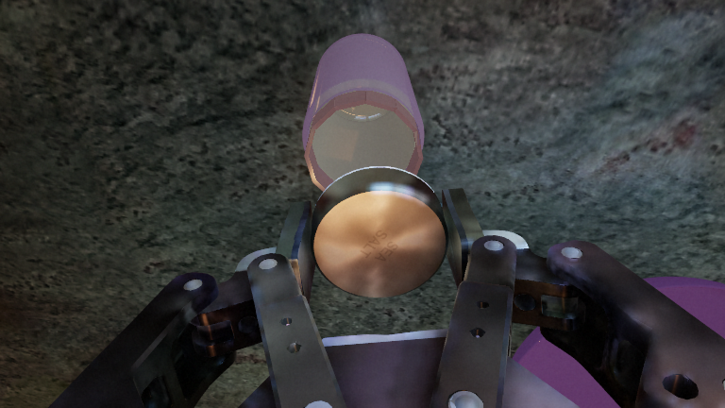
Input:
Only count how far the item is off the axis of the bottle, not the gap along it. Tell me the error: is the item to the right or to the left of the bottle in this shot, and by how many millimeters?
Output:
To the right, 3.5 millimeters
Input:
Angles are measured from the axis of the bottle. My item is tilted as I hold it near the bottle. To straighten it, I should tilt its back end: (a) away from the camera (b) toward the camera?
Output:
b
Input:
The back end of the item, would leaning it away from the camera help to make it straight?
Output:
No
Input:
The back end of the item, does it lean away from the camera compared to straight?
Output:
Yes
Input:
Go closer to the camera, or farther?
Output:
Closer.
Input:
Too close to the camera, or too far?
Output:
Too far.
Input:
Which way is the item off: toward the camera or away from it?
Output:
Away from the camera, 23.6 mm.
